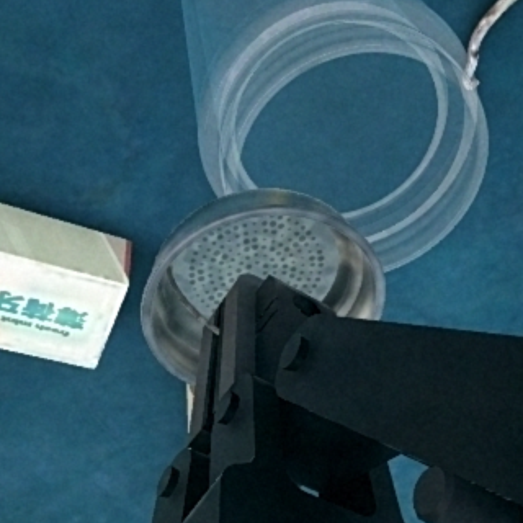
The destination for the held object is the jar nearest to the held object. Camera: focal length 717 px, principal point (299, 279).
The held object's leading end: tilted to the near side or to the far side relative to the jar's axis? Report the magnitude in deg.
Near side, 0.6 deg
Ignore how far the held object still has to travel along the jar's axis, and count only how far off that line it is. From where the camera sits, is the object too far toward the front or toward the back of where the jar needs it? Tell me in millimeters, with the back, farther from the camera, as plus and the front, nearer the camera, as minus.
+13.3 mm
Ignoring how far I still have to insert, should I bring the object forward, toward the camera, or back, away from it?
I should bring it forward.
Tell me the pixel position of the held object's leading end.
(257, 269)
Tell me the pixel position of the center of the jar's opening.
(360, 174)
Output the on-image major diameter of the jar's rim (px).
251 px
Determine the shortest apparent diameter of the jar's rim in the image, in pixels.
207 px
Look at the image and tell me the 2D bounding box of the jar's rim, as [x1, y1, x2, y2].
[238, 53, 478, 273]
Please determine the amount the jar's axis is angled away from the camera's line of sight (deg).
32.6 deg
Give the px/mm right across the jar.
4.6
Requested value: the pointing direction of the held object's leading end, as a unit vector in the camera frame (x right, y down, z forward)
[-0.18, -0.61, 0.77]
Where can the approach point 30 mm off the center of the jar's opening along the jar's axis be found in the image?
(398, 254)
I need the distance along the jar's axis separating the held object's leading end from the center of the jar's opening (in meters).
0.0032 m
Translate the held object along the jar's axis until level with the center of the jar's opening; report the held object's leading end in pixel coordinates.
(255, 261)
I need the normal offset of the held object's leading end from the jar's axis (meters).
0.0311 m
